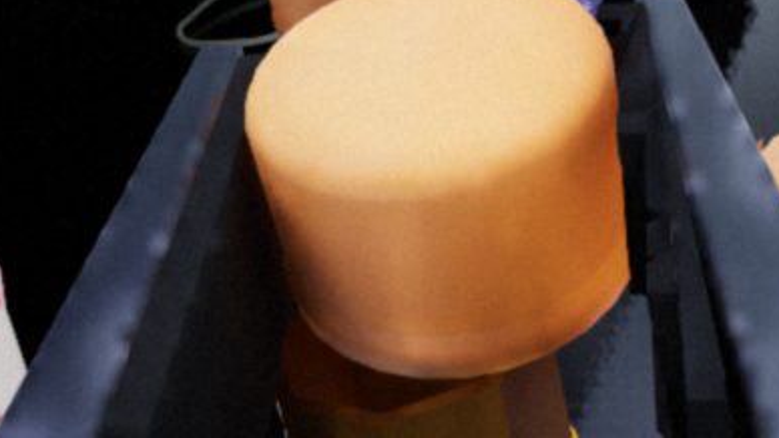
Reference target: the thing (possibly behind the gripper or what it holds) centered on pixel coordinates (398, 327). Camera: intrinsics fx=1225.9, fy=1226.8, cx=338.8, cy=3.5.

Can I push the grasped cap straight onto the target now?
Not yet. Swing the grasped cap's rear end 14 degrees farther from the camera, pivoting on its bottom. Move the grasped cap 0.0070 m left and 0.0027 m closer to the camera. Then guide it straight on.
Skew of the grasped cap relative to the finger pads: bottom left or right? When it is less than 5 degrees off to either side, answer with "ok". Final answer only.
ok
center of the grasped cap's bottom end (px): (460, 237)
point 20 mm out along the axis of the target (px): (349, 119)
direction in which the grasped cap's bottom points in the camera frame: [0.22, 0.83, 0.52]
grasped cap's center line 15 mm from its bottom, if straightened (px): (426, 81)
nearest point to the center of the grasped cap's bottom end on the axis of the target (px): (384, 269)
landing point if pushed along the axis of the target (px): (472, 294)
